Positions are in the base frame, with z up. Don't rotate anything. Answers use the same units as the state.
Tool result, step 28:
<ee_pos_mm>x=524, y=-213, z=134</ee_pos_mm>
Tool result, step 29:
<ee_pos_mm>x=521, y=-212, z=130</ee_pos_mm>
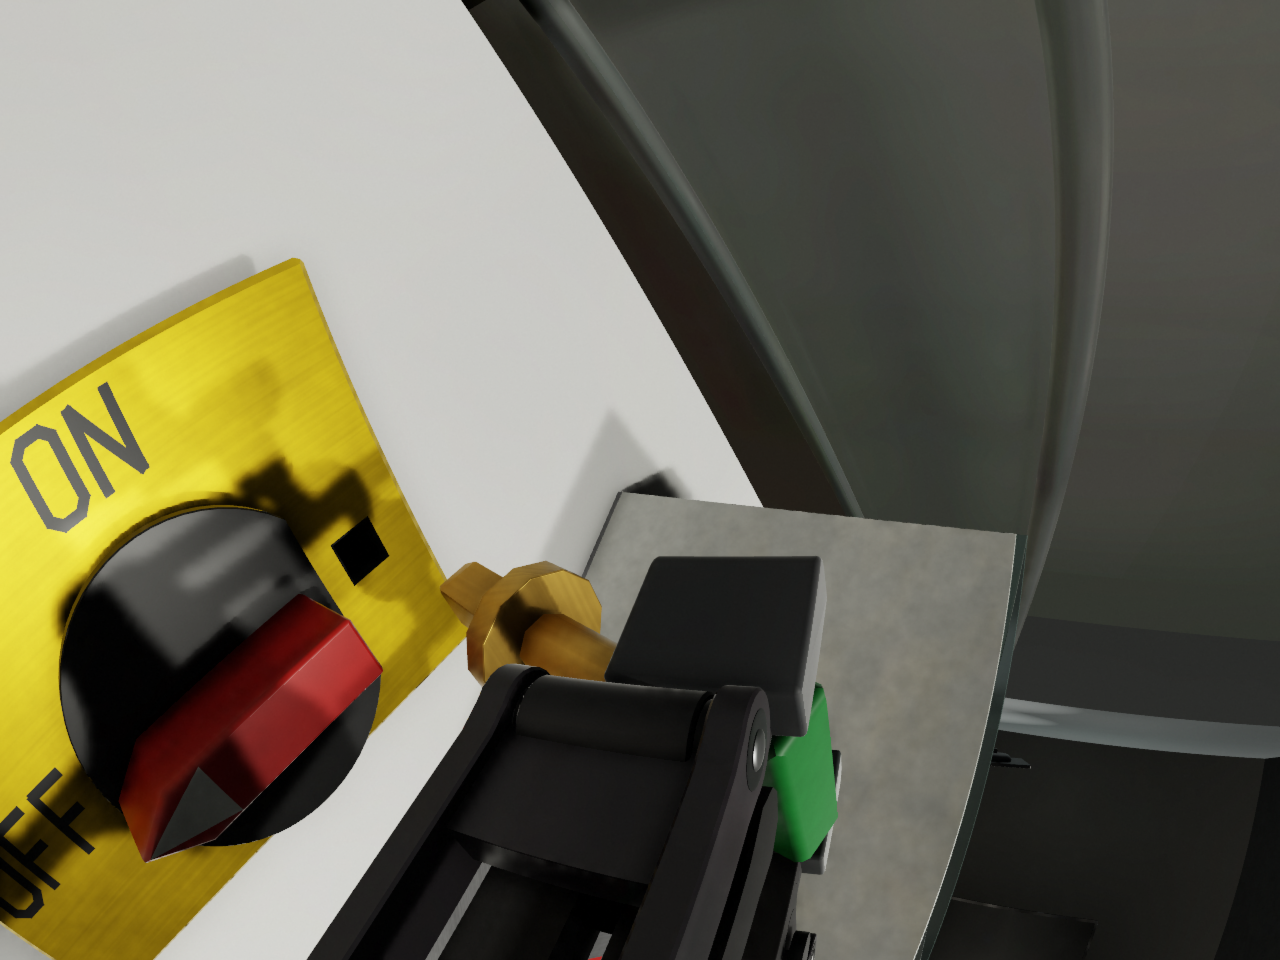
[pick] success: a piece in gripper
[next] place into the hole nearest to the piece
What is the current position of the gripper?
x=521, y=-212, z=130
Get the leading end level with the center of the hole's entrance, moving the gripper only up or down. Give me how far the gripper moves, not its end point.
x=0, y=0, z=-36
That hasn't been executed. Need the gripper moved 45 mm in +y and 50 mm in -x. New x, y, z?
x=471, y=-167, z=130
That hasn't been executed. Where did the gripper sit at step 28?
x=524, y=-213, z=134
